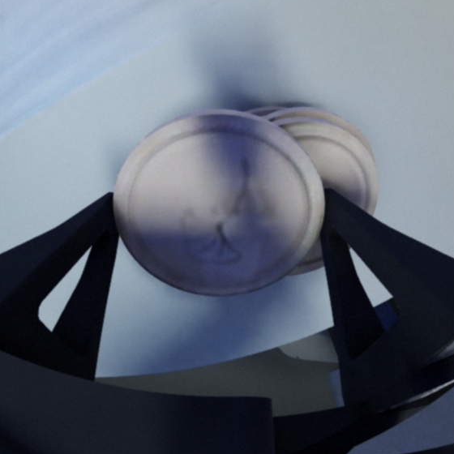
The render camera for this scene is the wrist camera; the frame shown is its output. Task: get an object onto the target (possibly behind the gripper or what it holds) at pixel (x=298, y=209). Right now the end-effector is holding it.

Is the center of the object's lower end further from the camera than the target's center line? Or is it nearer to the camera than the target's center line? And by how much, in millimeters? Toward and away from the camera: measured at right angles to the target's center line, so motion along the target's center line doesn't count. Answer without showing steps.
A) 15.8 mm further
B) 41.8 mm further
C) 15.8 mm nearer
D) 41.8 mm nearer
C

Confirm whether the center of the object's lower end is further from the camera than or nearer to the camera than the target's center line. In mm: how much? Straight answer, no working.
15.8 mm nearer
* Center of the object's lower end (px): x=218, y=209
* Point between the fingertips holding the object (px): x=218, y=205
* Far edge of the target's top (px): x=310, y=273
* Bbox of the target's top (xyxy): [207, 120, 379, 276]
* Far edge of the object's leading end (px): x=242, y=282
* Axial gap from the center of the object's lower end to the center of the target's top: 10.8 mm
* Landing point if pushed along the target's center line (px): x=218, y=197
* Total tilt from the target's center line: 1°
